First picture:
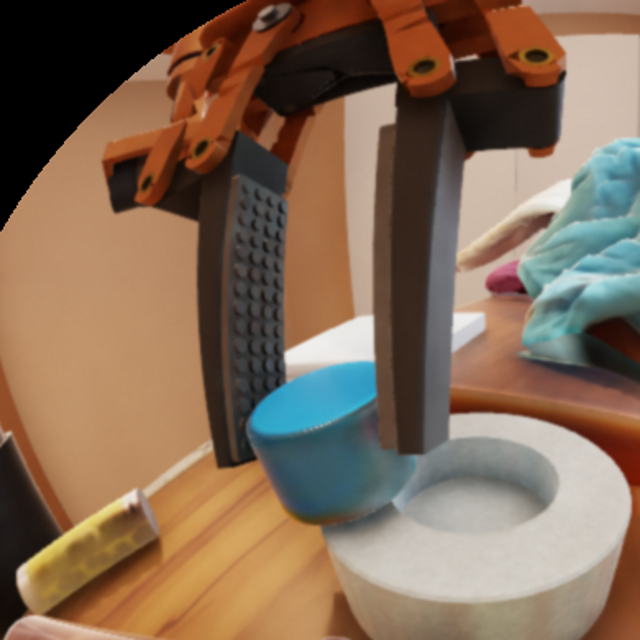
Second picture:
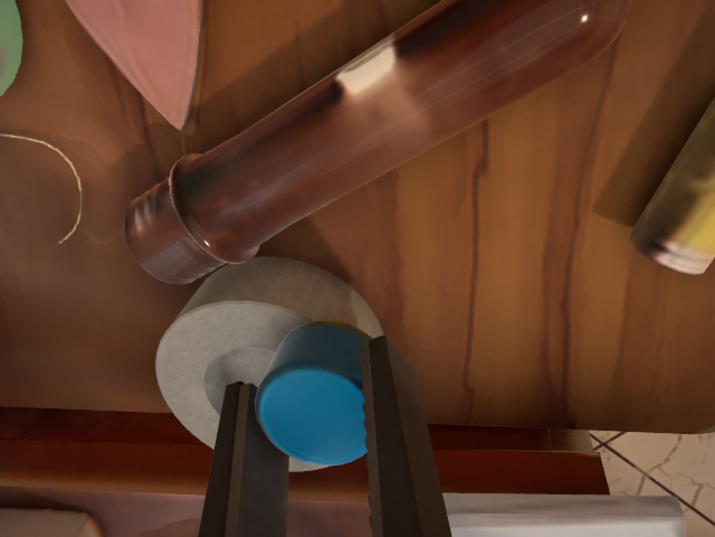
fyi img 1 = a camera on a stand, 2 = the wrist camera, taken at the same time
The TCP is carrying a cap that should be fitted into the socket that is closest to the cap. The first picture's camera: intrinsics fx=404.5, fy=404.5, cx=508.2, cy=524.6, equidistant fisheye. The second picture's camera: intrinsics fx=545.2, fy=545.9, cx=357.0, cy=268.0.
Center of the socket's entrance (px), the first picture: [473, 476]
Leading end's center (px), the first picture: [347, 475]
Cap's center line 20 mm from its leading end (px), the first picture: [319, 395]
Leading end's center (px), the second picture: [332, 369]
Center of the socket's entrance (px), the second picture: [262, 396]
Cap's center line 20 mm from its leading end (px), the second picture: [316, 416]
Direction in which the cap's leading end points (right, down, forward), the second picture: [0.15, -0.42, 0.90]
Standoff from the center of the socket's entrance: 2.9 mm
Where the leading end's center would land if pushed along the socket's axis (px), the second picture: [334, 362]
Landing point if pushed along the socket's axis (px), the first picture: [349, 485]
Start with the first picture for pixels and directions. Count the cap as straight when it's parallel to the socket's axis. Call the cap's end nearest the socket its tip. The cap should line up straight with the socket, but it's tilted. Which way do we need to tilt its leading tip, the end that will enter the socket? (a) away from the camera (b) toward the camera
b
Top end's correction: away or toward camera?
away
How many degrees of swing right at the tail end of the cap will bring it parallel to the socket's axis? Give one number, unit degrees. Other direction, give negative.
5.2
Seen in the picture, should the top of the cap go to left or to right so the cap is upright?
right
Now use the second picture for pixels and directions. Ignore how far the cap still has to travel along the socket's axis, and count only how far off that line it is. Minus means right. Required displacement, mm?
16.1 mm
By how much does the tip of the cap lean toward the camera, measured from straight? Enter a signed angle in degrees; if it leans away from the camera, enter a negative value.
-6.3°
